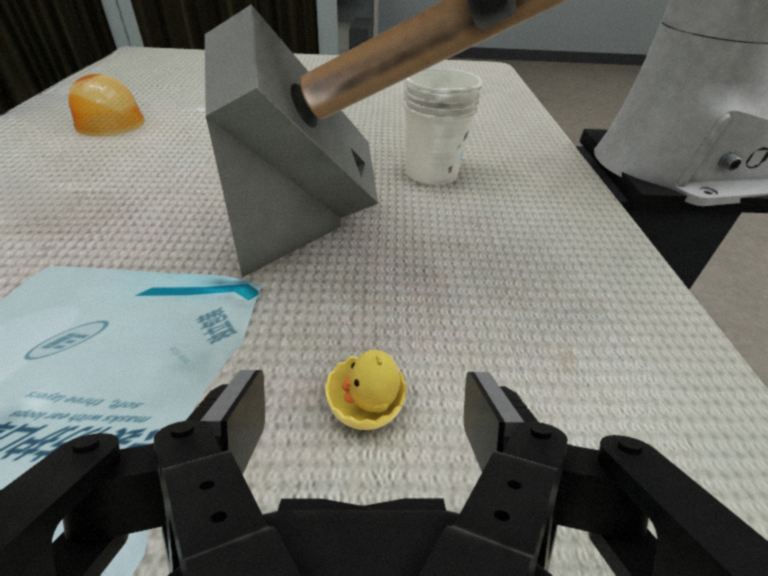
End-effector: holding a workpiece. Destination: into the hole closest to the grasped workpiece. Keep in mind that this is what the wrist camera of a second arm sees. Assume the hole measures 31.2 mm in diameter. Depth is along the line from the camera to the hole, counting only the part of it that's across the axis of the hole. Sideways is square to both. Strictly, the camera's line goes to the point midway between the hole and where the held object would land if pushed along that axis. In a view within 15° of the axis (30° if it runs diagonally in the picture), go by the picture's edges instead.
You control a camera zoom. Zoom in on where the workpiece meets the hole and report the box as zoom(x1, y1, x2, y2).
zoom(250, 0, 460, 210)
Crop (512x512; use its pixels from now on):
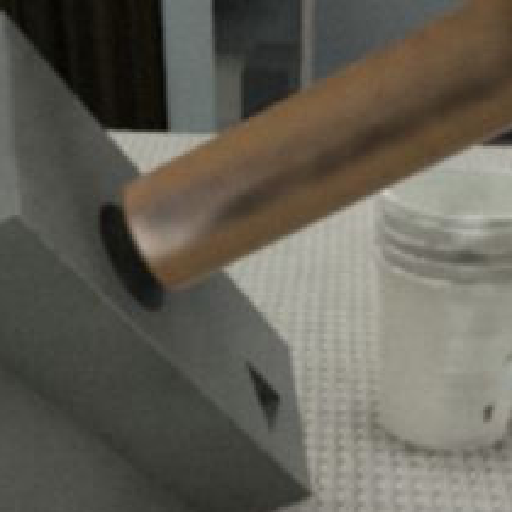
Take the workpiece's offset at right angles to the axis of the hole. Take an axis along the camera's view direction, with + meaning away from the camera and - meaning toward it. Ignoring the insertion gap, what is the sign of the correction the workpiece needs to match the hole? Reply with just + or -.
+
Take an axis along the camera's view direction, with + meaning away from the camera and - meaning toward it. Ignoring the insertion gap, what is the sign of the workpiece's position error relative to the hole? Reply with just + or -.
-
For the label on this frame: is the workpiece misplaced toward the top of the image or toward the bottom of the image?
Top
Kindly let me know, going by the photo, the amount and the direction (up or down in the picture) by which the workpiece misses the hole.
Up, 2 mm
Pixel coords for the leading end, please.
(150, 239)
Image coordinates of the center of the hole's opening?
(133, 258)
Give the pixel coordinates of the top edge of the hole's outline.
(105, 203)
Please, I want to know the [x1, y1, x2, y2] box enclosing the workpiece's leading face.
[119, 184, 180, 291]
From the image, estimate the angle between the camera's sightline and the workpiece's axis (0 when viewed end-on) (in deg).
69
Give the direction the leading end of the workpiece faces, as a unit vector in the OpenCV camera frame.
[-0.89, 0.27, 0.36]
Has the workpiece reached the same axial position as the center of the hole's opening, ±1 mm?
No
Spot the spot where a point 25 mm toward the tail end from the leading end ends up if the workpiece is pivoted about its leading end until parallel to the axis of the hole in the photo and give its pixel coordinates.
(230, 198)
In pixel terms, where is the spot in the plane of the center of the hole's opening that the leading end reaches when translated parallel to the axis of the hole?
(113, 258)
